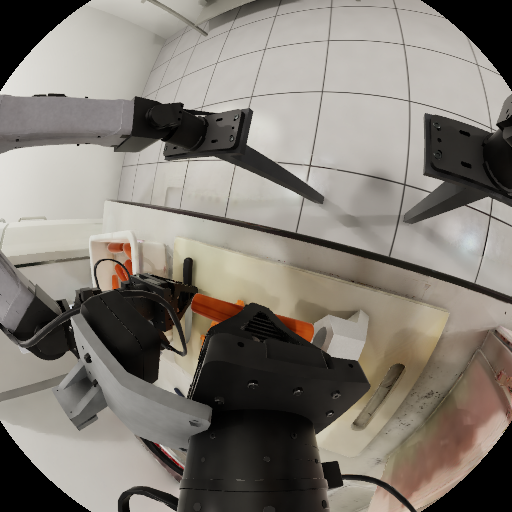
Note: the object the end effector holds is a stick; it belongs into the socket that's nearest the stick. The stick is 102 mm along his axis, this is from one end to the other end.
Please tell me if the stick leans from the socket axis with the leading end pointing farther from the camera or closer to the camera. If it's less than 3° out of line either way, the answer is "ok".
ok

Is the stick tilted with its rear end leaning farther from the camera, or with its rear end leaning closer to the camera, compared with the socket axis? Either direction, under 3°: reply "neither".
neither

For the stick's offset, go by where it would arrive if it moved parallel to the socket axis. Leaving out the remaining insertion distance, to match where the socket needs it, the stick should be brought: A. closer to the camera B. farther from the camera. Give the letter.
B

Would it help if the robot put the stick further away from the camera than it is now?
Yes
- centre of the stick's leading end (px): x=308, y=338
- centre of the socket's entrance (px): x=318, y=340
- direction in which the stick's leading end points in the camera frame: [0.94, 0.34, 0.09]
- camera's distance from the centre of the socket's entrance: 20.4 cm
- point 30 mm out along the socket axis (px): x=289, y=333
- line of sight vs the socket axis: 63°
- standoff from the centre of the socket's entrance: 16 mm
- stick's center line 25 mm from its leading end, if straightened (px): x=282, y=331
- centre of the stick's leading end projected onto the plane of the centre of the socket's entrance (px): x=324, y=342
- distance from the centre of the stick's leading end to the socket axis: 12 mm
